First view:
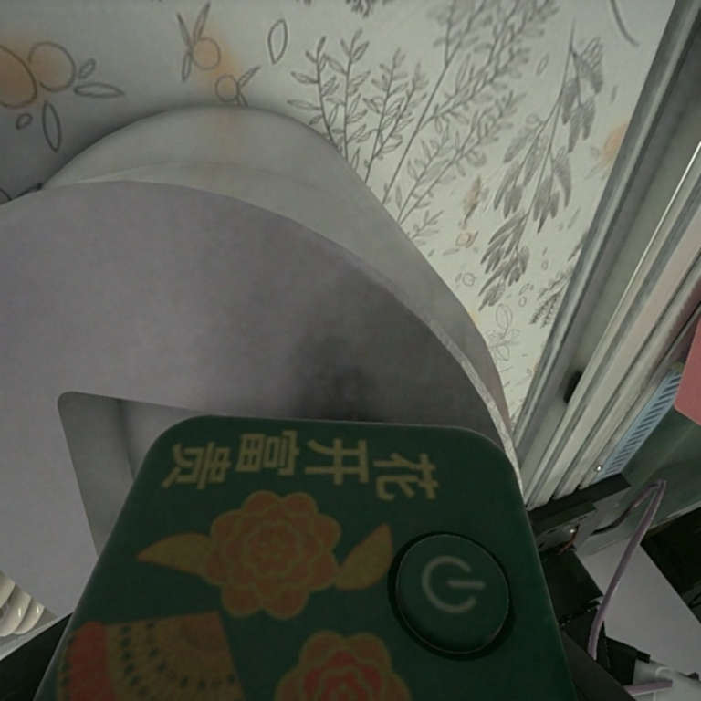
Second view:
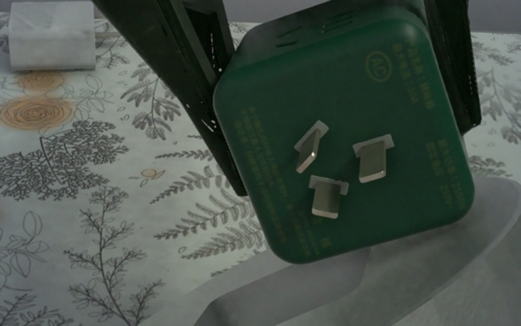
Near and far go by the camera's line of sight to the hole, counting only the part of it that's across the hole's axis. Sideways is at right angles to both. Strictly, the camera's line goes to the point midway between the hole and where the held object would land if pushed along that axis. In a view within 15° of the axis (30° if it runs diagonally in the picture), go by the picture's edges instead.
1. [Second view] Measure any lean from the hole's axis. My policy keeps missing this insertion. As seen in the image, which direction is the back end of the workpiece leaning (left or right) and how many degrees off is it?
Right, 5 degrees

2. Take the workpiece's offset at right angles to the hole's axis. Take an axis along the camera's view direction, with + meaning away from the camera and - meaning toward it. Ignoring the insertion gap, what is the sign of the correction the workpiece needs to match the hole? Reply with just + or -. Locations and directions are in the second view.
-

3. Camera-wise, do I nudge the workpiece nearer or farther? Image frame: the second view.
nearer

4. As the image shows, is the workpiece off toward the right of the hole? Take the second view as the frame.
Yes

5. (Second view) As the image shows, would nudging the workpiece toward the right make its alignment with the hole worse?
Yes

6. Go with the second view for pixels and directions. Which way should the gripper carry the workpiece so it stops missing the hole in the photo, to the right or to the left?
It should carry it to the left.

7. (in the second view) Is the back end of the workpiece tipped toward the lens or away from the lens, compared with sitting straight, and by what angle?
Toward the lens, 13°

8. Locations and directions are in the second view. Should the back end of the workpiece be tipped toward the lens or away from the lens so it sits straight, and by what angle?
Away from the lens, 13°

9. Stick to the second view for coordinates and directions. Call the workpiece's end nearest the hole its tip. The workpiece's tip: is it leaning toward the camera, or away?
away
